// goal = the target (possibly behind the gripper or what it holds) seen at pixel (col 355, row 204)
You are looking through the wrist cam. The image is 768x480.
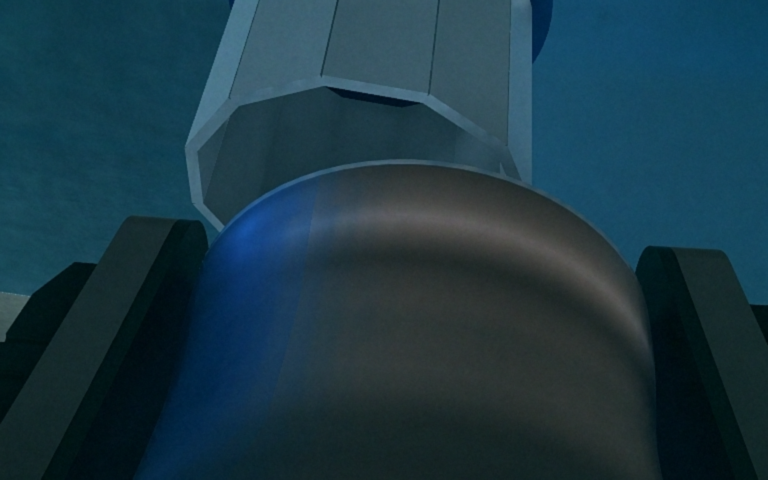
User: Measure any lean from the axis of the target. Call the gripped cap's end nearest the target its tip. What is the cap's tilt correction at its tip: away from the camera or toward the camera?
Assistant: The tip needs 15° toward the camera.
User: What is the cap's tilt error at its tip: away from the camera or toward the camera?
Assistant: The tip is off by 15° away from the camera.
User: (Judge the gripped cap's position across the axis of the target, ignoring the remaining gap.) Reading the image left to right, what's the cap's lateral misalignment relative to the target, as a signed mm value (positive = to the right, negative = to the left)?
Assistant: +9 mm
